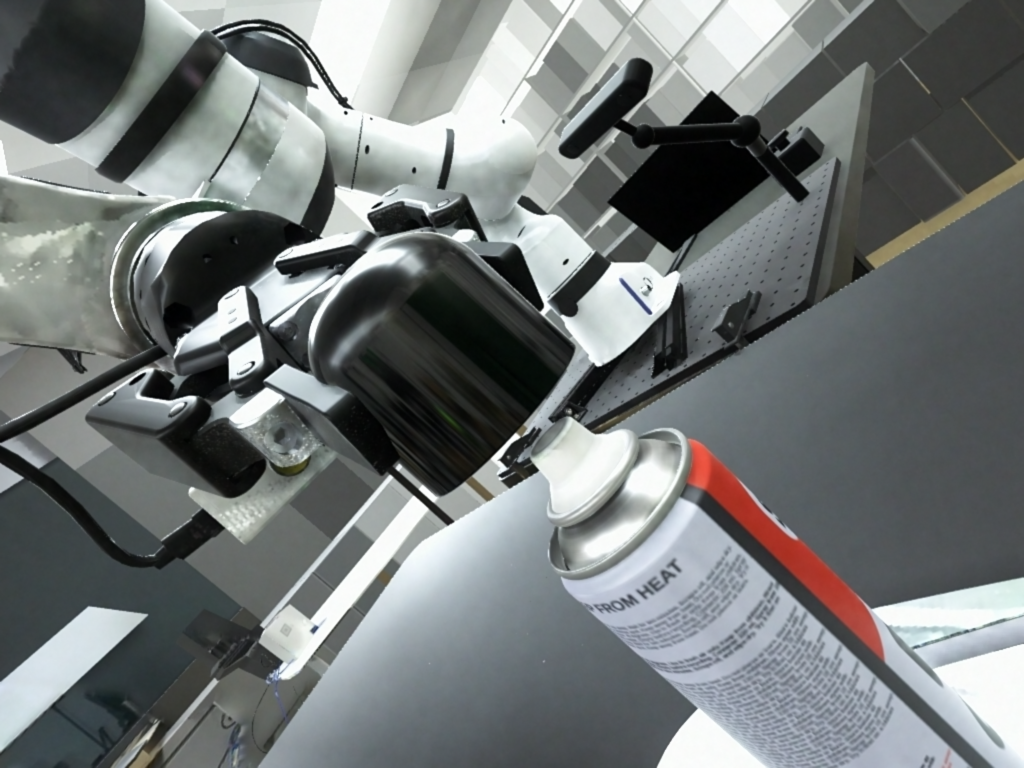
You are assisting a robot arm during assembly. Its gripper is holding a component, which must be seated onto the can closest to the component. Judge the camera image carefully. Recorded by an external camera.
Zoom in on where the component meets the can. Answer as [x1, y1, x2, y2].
[290, 220, 610, 540]
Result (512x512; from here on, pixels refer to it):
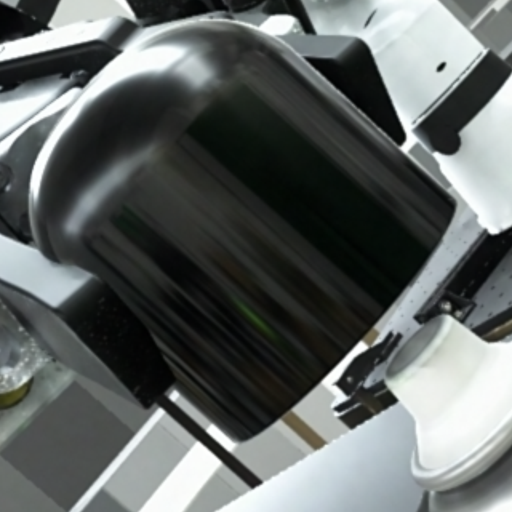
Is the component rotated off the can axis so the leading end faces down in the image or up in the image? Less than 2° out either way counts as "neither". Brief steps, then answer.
Leading end at [343, 317]
50 mm back along its center line: [113, 106]
If it were straight, that would be at [115, 105]
The difference has a component of 2.3 px down in the image
At about 6.32 px/mm, that's 2.3 / 6.32 = 0.4 mm
Its tail end leans asin(0.4 / 50) = 0° that way
Final answer: neither
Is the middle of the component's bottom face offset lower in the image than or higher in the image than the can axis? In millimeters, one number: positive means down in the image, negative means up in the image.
4.4
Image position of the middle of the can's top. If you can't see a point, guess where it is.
[413, 346]
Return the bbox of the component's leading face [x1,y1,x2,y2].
[233, 199, 458, 444]
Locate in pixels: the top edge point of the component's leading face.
[452, 199]
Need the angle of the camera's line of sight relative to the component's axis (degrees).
82°
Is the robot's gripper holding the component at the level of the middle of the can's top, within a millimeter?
No
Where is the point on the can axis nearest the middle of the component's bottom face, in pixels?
[363, 298]
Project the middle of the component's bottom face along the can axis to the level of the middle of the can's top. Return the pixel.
[393, 364]
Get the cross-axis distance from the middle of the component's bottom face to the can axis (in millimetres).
4.7 mm
